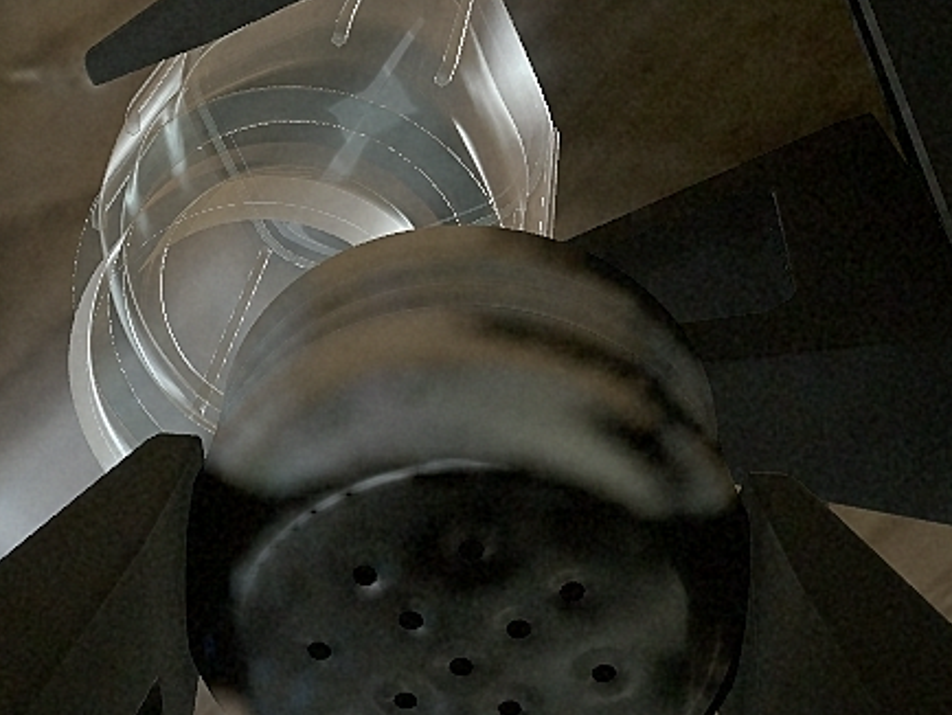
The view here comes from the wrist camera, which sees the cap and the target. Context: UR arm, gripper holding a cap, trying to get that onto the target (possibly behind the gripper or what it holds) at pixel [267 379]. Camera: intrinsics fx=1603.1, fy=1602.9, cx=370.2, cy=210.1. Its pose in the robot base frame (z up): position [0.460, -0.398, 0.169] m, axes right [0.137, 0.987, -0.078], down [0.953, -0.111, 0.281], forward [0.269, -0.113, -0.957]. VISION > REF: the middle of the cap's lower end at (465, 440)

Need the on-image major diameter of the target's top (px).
407 px
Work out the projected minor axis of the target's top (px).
367 px
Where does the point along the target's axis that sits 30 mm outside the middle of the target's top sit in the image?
(193, 583)
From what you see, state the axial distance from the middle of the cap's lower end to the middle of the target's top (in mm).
10 mm
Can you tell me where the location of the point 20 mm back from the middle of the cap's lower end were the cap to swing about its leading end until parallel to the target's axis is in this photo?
(458, 590)
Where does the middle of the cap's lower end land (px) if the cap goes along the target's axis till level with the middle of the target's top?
(468, 385)
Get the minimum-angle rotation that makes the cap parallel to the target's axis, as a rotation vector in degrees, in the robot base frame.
[-1, -11, 0]
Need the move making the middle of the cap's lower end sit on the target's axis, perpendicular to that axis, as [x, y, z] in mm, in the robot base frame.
[-2.1, -14.7, 0.0]
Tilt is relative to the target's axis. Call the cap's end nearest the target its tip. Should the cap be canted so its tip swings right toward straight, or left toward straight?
Right
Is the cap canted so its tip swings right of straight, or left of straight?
Left
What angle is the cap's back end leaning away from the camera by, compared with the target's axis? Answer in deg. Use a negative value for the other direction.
11
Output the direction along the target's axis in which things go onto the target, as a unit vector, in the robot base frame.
[0.00, 0.00, -1.00]
